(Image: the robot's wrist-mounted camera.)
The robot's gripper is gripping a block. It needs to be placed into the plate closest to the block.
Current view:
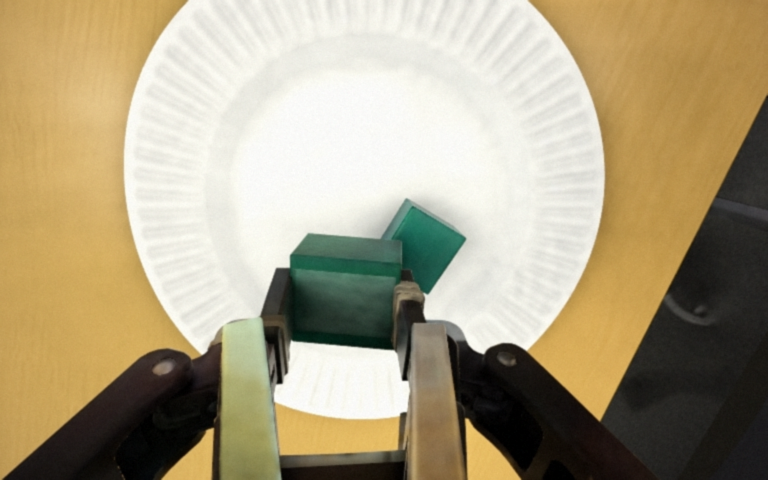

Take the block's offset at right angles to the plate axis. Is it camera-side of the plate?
No.
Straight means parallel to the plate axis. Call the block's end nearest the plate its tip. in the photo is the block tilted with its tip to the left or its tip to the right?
right
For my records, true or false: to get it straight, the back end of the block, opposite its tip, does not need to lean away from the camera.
True
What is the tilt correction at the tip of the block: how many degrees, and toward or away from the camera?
2.9° away from the camera
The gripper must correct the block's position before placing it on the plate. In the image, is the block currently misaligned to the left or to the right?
To the left
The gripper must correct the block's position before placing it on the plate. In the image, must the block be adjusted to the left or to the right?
To the right
